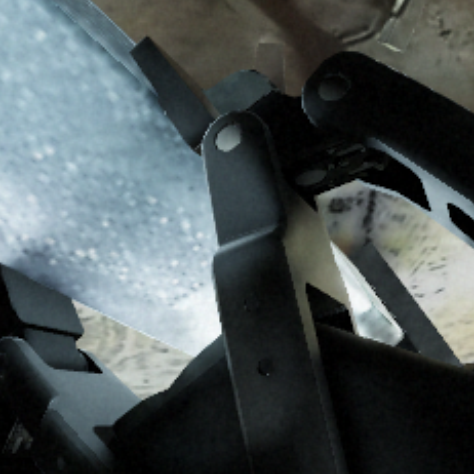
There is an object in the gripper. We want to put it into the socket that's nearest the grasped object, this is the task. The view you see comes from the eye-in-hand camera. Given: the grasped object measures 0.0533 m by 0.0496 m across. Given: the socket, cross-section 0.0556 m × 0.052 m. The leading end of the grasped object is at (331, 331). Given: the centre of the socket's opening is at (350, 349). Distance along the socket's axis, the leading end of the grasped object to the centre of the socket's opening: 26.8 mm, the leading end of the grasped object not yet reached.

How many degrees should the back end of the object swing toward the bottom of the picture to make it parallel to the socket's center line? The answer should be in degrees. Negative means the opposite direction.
1

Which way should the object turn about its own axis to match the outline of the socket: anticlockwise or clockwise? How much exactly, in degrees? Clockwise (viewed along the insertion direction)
Clockwise, 1°

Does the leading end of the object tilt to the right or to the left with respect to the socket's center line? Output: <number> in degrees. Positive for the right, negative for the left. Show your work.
Leading end at (331, 331)
50 mm back along its center line: (276, 291)
If it were straight, that would be at (288, 291)
The difference has a component of 13.0 px to the left
At about 2.44 px/mm, that's 13.0 / 2.44 = 5.3 mm
Its back end leans asin(5.3 / 50) = 6° that way, so its leading end points to the right
Final answer: 6

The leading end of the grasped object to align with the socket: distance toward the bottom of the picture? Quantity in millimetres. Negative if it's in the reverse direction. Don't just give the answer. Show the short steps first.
Leading end at (331, 331), socket at (350, 349)
Gap along the axis ≈ 26.8 mm
Pushed straight in, it lands at (348, 348)
Its miss has a component of 1.1 px toward the top of the picture
Scale that way ≈ 1.87 px/mm
Offset = 1.1 / 1.87 = 0.6 mm
Final answer: 0.6

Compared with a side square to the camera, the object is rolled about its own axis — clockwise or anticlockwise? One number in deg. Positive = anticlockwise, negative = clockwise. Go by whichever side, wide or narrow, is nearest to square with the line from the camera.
-19

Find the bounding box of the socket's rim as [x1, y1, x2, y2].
[283, 280, 422, 420]

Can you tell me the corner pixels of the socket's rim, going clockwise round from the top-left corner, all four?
(283, 340), (368, 280), (422, 357), (329, 420)
